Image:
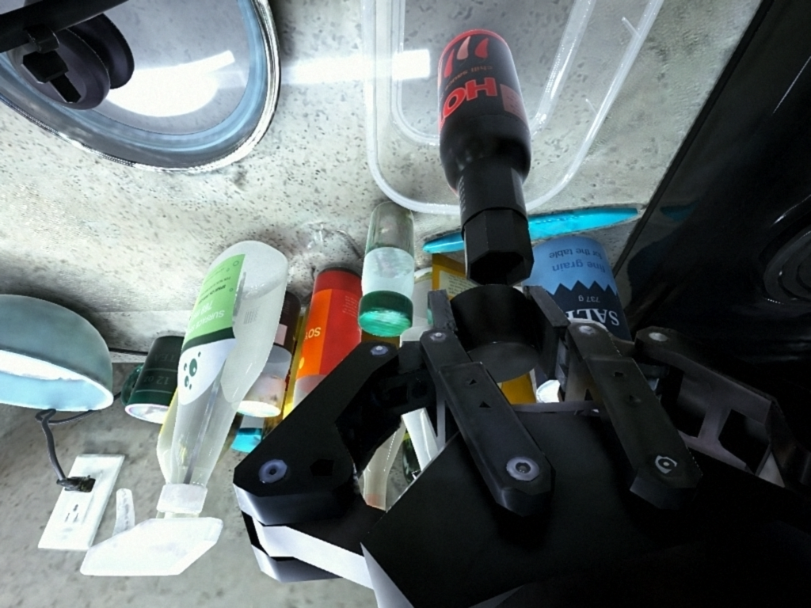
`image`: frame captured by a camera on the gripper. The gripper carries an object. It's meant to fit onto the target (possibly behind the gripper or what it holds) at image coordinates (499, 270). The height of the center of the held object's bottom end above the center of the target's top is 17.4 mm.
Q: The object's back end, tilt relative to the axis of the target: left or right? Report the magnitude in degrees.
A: 5° right
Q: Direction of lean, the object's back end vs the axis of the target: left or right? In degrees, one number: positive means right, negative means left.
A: 5
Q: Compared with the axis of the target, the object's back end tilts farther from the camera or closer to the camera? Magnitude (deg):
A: 4° closer
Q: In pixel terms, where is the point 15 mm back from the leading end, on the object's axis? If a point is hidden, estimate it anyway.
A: (490, 341)
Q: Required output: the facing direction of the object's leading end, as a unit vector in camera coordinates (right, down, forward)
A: [-0.04, -0.79, 0.61]
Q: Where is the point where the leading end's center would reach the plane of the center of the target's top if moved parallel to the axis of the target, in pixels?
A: (481, 276)
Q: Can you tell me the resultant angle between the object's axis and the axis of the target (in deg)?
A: 7
